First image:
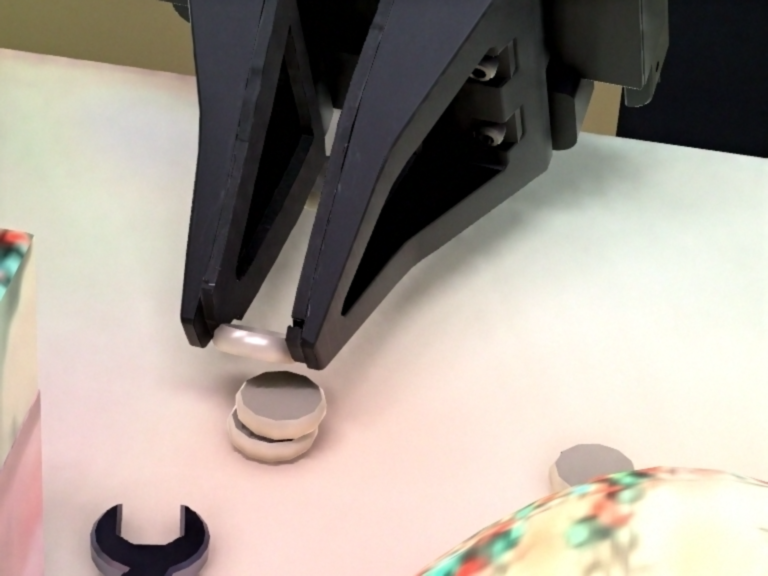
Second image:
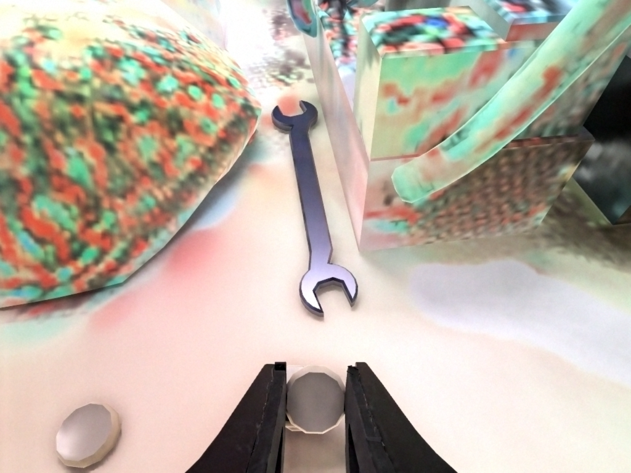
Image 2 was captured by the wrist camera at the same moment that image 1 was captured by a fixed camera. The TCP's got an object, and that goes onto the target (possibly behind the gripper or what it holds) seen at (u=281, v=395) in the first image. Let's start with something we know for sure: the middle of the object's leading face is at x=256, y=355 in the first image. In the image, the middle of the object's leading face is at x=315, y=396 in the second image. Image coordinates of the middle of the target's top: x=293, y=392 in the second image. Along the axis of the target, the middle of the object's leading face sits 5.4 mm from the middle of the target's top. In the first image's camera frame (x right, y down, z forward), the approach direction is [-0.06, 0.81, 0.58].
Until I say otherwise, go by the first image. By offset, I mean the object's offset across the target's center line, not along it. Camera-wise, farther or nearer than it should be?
Farther
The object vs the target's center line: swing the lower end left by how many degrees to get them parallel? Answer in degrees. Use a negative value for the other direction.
-8.5
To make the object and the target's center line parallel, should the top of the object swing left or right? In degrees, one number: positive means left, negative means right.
8.5
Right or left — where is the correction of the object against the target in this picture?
Right
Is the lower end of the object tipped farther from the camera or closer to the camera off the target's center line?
Closer
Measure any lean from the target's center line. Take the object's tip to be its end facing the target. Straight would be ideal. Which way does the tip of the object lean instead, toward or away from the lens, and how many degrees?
Toward the lens, 32.5°
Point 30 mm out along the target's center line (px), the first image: x=287, y=258
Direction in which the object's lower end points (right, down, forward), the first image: [-0.19, 0.98, 0.04]
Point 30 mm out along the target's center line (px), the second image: x=285, y=346
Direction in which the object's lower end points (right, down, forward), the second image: [-0.01, 0.11, 0.99]
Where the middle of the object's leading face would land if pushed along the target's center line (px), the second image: x=315, y=402
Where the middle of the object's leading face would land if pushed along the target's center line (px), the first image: x=255, y=379
